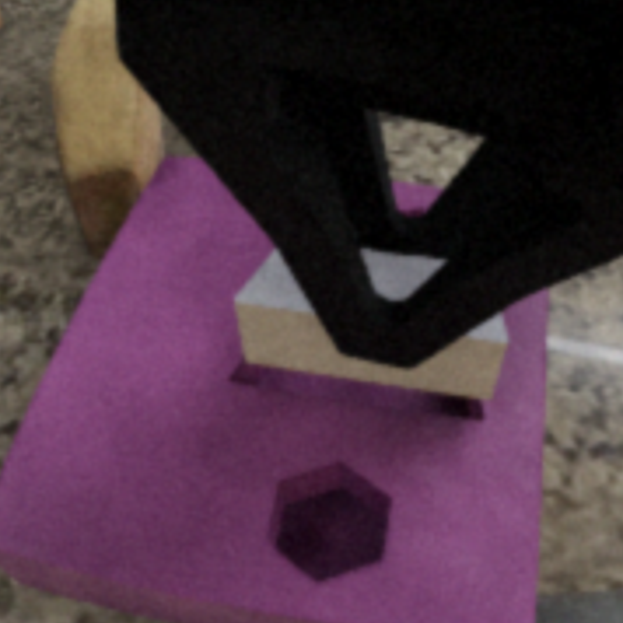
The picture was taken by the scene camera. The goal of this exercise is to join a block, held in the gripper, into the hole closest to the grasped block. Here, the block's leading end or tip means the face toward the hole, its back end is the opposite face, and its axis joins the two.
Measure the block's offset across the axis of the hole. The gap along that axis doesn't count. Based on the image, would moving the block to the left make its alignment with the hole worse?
No
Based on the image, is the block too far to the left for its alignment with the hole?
No
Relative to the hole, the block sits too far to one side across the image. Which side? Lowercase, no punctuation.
right
